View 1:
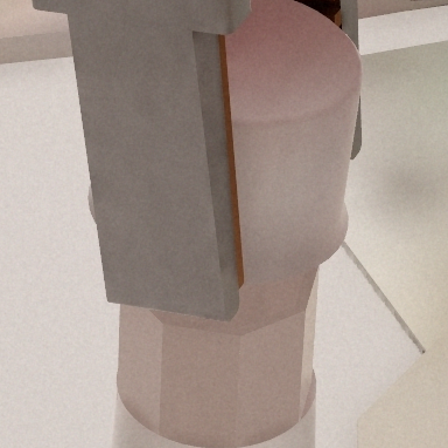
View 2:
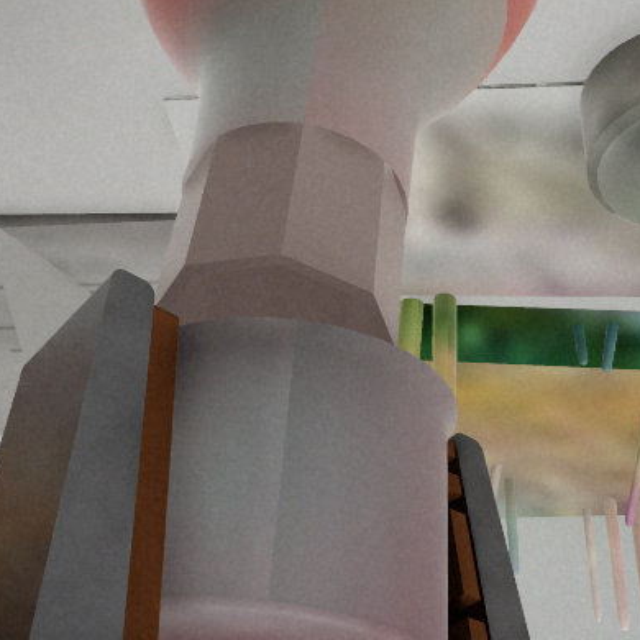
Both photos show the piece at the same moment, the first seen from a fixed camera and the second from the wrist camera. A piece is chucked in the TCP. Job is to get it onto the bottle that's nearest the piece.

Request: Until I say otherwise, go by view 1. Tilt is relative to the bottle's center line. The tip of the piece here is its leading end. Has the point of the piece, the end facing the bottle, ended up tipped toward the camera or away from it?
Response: Toward the camera

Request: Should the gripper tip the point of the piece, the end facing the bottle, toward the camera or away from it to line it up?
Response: Away from it

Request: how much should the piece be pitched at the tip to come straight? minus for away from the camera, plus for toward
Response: -3°

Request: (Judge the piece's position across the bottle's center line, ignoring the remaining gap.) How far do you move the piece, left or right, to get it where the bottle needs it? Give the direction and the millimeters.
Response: 0.7 mm right

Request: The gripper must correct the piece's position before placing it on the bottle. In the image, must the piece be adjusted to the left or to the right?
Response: To the right

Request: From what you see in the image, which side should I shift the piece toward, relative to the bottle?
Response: The right

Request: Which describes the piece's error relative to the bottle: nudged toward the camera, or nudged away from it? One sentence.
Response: It's nudged away from the camera.

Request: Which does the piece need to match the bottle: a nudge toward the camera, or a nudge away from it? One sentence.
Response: It needs a nudge toward the camera.

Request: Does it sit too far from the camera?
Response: Yes.

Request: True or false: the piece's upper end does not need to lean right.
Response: true

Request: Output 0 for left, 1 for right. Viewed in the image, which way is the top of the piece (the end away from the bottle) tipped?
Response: 1

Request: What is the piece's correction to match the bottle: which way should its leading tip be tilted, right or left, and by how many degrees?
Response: Right, 4 degrees
